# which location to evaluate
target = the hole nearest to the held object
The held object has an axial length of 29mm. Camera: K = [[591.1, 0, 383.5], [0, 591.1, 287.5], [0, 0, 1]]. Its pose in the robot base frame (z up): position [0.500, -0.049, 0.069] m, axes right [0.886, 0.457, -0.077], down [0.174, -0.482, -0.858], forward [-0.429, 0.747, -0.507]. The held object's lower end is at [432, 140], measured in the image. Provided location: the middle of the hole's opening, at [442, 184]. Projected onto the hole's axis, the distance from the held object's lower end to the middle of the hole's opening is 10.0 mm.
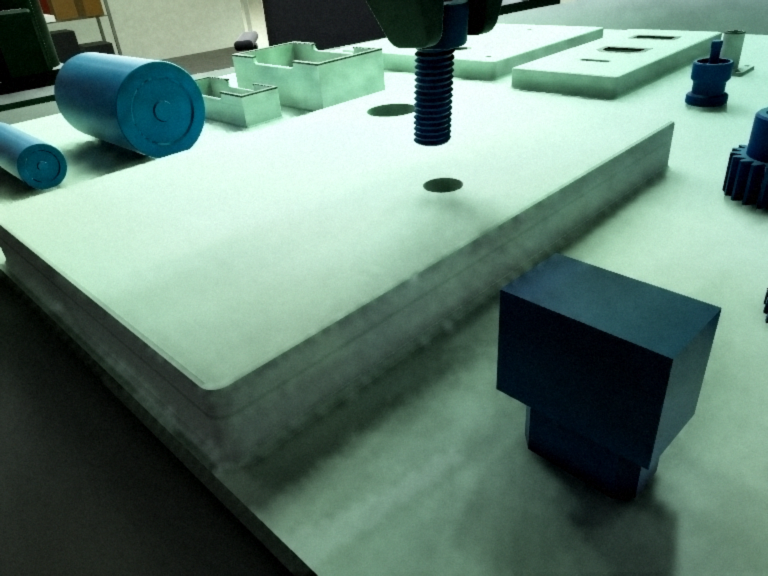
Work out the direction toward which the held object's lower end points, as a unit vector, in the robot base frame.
[-0.08, 0.03, -1.00]
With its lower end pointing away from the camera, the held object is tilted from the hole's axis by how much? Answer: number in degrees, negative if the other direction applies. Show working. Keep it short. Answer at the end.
Lower end at [432, 140]
10 mm back along its center line: [433, 94]
If it were straight, that would be at [430, 94]
The difference has a component of 0.6 px toward the camera
At about 1.09 px/mm, that's 0.6 / 1.09 = 0.6 mm
Its tail end leans asin(0.6 / 10) = 3° that way, so its lower end points away from the camera
So: 3
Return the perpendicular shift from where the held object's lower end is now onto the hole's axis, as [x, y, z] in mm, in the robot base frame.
[2.4, -0.3, 0.0]
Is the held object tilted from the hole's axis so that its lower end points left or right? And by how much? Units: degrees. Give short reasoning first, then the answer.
Lower end at [432, 140]
10 mm back along its center line: [433, 94]
If it were straight, that would be at [430, 94]
The difference has a component of 2.9 px right
At about 4.7 px/mm, that's 2.9 / 4.7 = 0.6 mm
Its tail end leans asin(0.6 / 10) = 3° that way, so its lower end points left
So: Left, 3°
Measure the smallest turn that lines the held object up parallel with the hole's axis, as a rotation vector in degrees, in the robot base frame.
[-2, -5, 0]
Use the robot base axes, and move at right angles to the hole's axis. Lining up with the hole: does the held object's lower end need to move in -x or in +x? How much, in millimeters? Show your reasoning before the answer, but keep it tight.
Move right ≈ 2.1 mm, along [0.92, 0.40, 0.00]
Move away from the camera ≈ -1.2 mm, along [-0.40, 0.92, 0.00]
x: 2.1 × 0.92 + -1.2 × -0.4 = 2.4 mm
So: +x, 2.4 mm
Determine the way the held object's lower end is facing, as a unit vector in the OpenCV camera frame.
[0.02, 0.83, 0.56]
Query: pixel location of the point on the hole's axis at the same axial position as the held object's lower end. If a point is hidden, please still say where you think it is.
[441, 141]
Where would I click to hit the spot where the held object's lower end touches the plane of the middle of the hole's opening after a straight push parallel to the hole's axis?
[433, 183]
